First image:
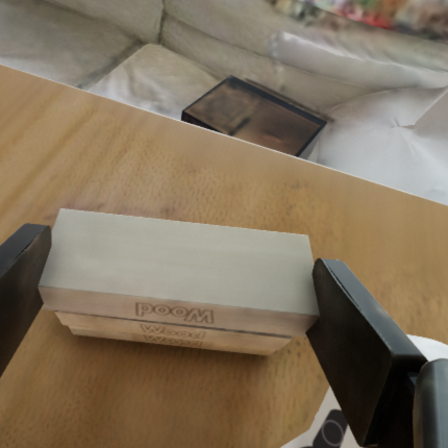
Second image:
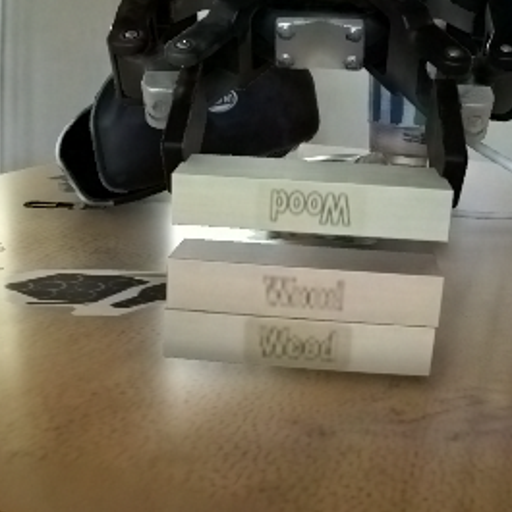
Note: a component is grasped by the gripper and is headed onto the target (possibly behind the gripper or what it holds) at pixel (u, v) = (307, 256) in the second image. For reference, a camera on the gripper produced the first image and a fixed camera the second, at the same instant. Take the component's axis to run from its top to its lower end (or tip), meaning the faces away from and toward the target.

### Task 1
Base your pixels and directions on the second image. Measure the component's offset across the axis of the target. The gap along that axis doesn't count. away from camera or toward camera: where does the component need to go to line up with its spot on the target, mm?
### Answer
toward camera, 2.3 mm
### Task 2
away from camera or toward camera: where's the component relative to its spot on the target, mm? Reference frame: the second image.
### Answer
away from camera, 2.3 mm
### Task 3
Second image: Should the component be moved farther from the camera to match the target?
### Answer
No
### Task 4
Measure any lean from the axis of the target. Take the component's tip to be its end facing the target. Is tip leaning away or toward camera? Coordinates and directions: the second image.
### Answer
away
